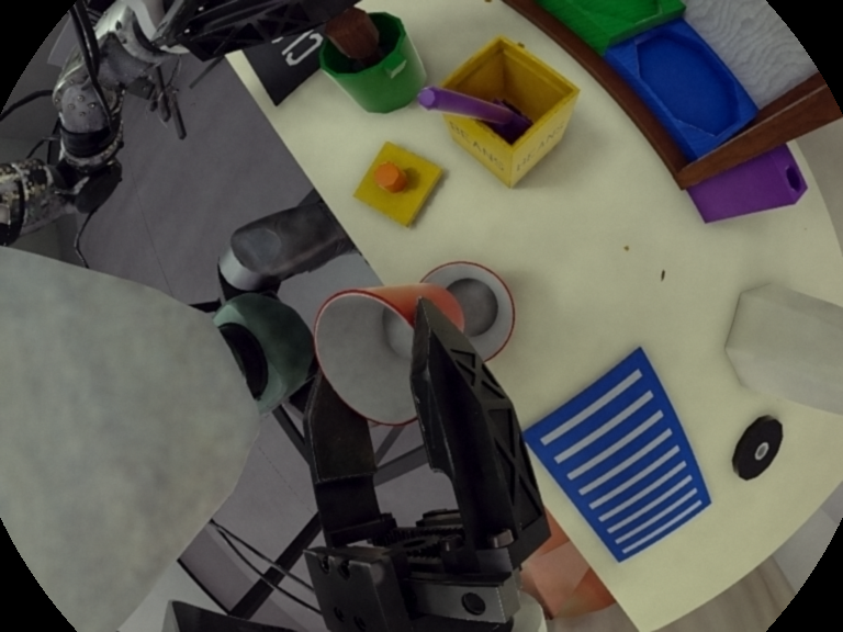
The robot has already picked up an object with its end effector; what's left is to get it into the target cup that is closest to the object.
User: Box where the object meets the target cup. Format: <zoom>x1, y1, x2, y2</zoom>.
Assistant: <zoom>270, 160, 550, 440</zoom>
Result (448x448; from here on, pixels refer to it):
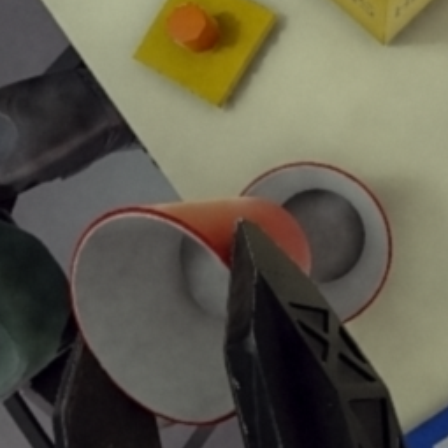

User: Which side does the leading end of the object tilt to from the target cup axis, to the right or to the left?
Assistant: right

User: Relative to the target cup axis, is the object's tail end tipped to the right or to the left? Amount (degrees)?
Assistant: left, 14°

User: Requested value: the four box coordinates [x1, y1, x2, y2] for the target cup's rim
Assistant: [227, 167, 386, 326]

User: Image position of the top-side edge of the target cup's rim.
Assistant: (306, 167)

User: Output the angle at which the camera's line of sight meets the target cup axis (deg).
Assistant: 10°

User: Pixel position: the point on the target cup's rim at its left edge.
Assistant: (227, 246)

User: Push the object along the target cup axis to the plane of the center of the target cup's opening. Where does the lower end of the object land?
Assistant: (262, 249)

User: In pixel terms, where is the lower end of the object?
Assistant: (255, 253)

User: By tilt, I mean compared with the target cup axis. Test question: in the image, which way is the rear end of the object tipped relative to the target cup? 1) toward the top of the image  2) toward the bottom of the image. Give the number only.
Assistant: 2

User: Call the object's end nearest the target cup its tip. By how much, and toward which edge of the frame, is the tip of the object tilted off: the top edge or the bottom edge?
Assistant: 12° toward the top edge

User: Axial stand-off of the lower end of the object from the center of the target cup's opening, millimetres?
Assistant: Hard to tell from nearly end-on: probably 3 to 20 mm. A side view would settle it.

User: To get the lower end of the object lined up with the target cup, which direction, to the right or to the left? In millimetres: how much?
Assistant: right, 14 mm

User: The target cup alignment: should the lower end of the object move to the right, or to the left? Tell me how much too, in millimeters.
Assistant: right, 14 mm

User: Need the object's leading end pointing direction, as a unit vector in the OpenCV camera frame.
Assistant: [0.47, -0.31, 0.83]

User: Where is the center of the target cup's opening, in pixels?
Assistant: (305, 248)
